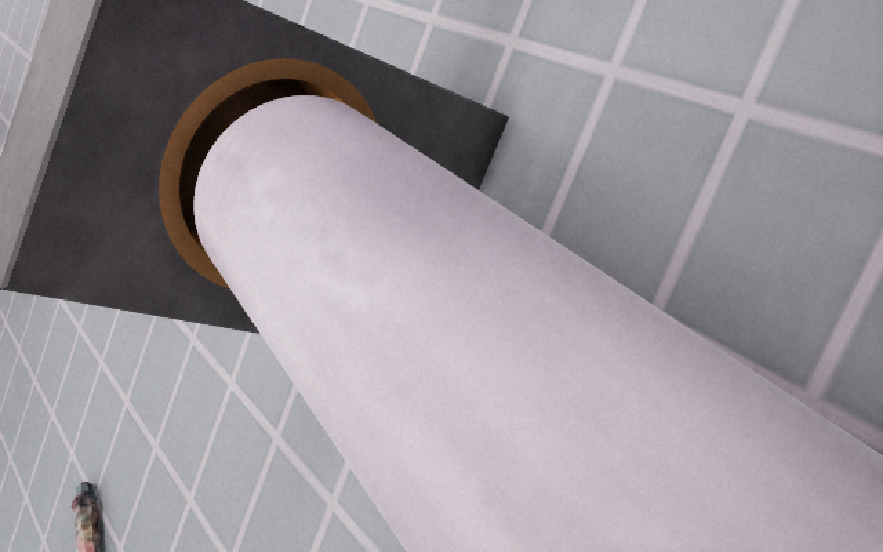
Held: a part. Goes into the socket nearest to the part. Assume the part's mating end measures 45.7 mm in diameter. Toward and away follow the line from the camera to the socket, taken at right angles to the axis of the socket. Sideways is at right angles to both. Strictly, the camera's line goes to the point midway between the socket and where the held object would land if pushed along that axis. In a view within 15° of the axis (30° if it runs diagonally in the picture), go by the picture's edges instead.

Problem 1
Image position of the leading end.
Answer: (296, 196)

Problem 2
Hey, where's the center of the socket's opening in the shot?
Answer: (279, 180)

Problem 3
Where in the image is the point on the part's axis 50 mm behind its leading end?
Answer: (390, 289)

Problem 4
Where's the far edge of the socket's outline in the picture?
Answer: (348, 228)

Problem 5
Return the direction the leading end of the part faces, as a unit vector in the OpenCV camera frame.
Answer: [-0.45, -0.39, 0.80]

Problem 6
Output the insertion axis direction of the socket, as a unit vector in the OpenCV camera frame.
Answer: [-0.56, -0.37, 0.74]

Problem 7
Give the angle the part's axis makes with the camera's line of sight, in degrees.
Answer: 27 deg

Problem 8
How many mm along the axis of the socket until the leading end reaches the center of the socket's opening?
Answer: 10 mm

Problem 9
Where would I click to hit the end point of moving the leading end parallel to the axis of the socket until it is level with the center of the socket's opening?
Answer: (276, 182)

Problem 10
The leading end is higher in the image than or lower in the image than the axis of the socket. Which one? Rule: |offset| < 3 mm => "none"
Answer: none

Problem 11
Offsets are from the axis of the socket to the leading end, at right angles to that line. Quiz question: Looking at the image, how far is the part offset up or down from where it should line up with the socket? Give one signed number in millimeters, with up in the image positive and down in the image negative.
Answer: -1 mm

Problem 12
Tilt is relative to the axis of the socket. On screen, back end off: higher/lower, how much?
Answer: Lower, 4°

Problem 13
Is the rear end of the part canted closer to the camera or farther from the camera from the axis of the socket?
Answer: closer

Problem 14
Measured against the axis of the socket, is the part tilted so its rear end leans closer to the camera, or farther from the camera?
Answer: closer
